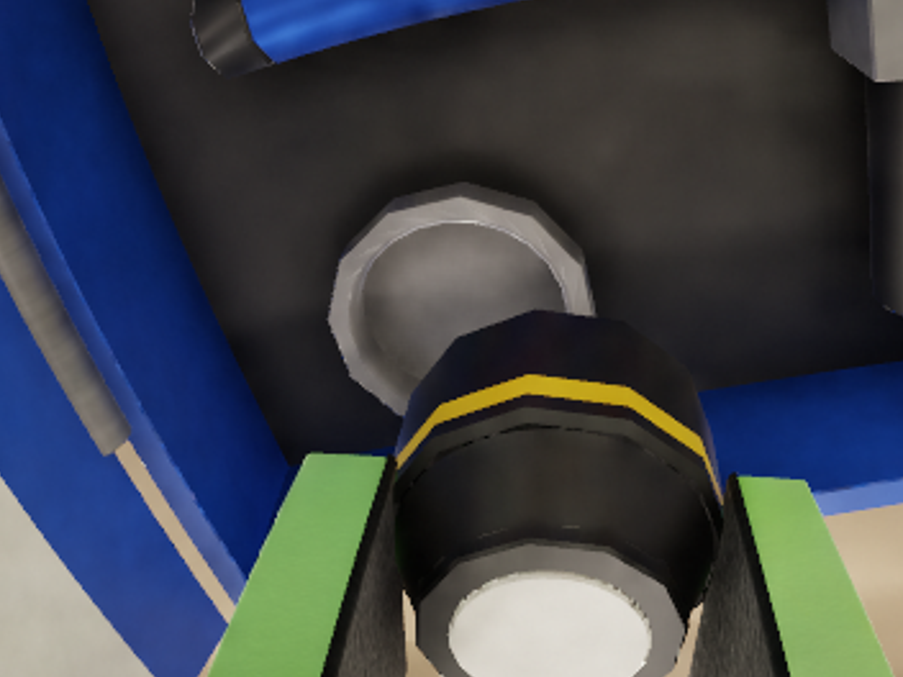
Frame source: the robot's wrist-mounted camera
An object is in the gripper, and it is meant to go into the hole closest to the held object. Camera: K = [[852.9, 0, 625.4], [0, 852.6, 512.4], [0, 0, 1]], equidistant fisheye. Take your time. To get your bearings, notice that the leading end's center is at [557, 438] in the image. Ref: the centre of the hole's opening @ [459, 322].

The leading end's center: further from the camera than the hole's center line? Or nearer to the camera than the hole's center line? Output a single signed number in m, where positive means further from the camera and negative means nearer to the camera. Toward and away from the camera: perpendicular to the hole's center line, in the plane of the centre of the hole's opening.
-0.013

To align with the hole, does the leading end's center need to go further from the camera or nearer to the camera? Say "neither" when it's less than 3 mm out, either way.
Further

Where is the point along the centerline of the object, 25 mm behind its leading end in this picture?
[549, 645]

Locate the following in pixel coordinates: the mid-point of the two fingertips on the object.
[551, 567]

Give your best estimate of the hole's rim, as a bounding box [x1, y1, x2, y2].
[353, 223, 569, 412]

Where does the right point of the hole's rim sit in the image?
[569, 335]

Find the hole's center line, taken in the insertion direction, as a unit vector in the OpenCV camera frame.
[-0.06, -0.67, 0.74]

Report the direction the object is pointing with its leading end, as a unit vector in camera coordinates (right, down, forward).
[-0.04, -0.67, 0.74]

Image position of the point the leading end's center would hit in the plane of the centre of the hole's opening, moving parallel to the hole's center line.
[559, 249]

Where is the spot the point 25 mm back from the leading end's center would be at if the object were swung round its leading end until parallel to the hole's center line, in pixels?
[557, 645]
